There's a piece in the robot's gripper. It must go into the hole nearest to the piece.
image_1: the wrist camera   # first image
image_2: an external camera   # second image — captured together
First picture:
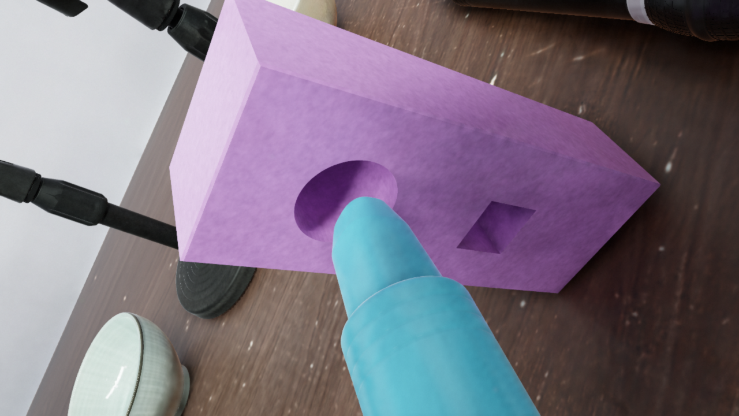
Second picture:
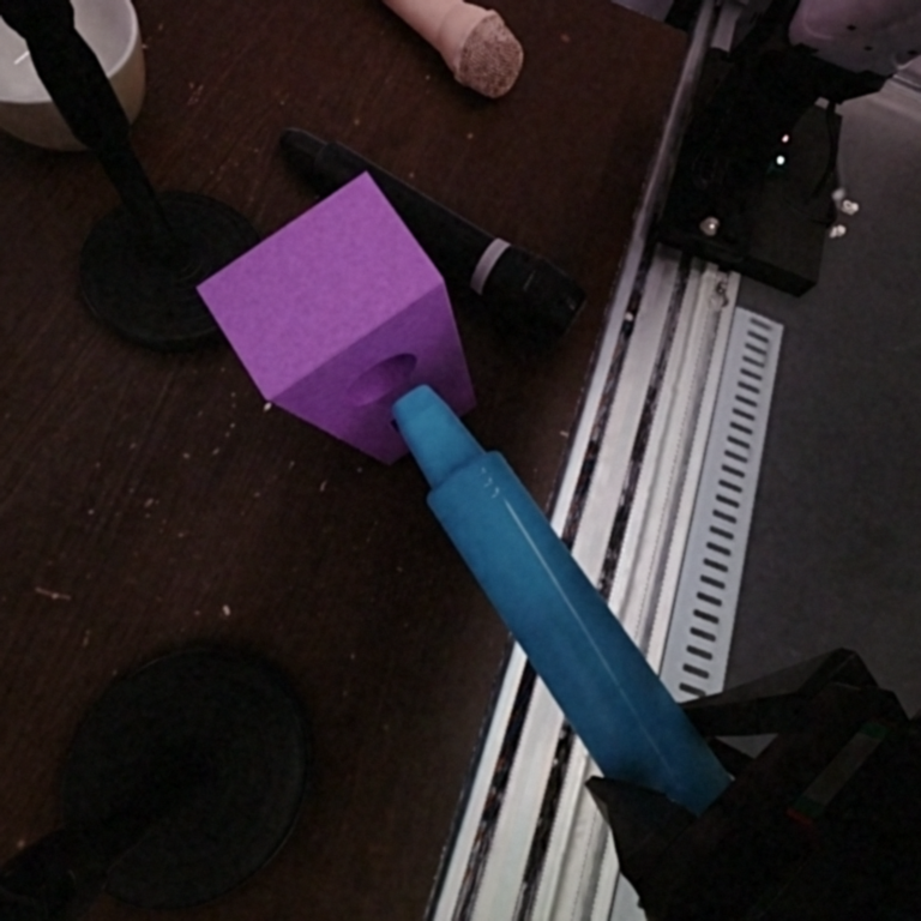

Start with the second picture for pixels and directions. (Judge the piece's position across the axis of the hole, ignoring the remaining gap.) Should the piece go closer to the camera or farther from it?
Farther
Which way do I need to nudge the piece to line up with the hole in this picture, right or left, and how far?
Left, 5 mm
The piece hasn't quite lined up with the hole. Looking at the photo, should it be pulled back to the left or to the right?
It should be pulled back to the left.
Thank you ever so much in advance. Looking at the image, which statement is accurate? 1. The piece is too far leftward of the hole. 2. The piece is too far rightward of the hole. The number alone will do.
2
